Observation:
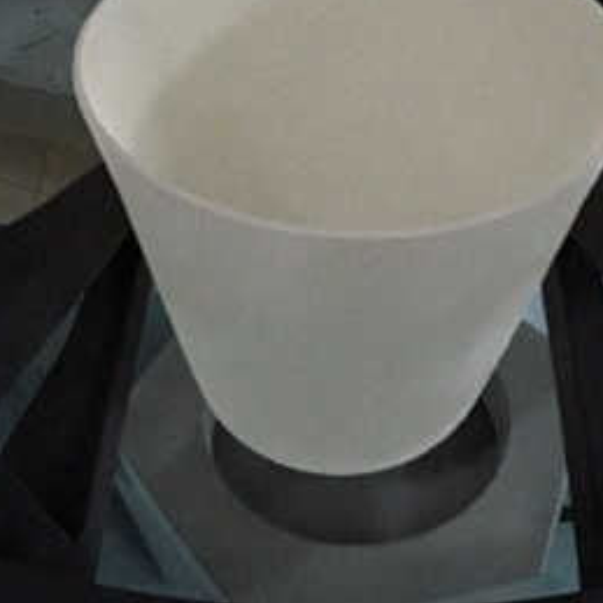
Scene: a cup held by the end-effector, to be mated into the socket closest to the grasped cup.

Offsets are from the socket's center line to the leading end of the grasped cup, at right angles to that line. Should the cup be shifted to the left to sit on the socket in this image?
No
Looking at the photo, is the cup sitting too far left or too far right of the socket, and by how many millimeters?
Too far left, 4.1 mm
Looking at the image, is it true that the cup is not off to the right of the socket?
Yes
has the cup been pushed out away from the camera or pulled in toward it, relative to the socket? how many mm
pushed out away from the camera, 2.5 mm
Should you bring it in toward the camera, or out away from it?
In toward the camera
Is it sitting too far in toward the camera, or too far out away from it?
Too far out away from it
